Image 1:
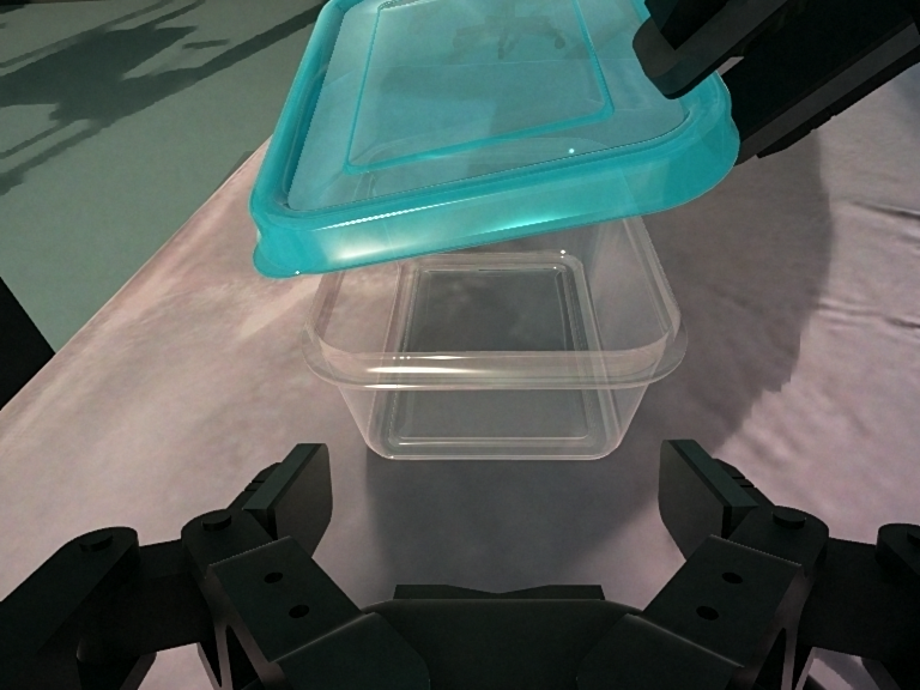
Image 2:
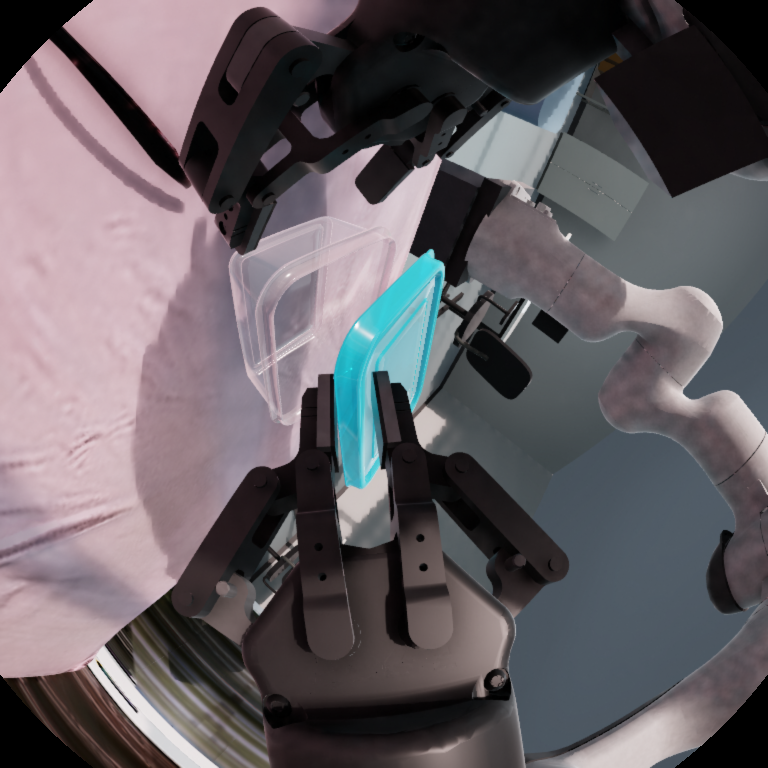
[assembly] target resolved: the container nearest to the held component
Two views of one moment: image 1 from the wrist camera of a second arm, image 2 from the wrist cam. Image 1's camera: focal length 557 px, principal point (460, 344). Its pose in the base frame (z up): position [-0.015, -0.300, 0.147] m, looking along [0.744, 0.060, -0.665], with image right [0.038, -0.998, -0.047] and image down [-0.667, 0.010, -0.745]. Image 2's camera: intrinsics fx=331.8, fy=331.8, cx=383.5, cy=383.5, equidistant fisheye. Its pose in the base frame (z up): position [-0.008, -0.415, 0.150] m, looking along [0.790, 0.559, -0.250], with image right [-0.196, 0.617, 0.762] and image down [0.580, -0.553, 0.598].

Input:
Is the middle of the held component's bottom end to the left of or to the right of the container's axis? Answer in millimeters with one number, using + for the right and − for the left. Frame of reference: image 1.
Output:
-3

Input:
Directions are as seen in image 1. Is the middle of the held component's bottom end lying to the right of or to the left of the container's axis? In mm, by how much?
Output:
Left, 3 mm

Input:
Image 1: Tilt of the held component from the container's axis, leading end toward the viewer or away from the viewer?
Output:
Away

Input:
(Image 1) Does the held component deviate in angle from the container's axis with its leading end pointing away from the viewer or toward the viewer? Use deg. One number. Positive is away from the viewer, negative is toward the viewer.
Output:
+10

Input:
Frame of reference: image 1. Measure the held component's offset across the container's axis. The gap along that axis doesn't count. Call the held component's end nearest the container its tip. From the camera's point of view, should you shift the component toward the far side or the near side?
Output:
The near side

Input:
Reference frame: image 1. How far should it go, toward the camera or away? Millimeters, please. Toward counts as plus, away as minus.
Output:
+5 mm

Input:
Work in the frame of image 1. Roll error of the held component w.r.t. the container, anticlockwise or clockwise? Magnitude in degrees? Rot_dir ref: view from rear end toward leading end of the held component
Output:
Anticlockwise, 1 deg
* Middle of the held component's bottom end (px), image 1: (475, 75)
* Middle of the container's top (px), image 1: (489, 218)
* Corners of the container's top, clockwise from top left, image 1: (371, 142), (609, 135), (701, 355), (287, 359)
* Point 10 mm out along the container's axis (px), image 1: (489, 190)
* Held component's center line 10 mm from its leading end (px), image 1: (467, 39)
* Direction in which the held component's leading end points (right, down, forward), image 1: [0.23, 0.61, 0.76]
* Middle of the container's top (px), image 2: (334, 340)
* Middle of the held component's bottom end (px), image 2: (387, 380)
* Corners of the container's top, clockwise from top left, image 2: (268, 290), (403, 229), (367, 364), (282, 434)
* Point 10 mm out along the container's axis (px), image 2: (345, 348)
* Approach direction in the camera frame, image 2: [-0.76, -0.60, 0.25]
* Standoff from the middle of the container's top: 43 mm
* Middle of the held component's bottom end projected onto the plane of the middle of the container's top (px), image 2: (337, 342)
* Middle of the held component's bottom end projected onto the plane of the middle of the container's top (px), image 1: (478, 212)
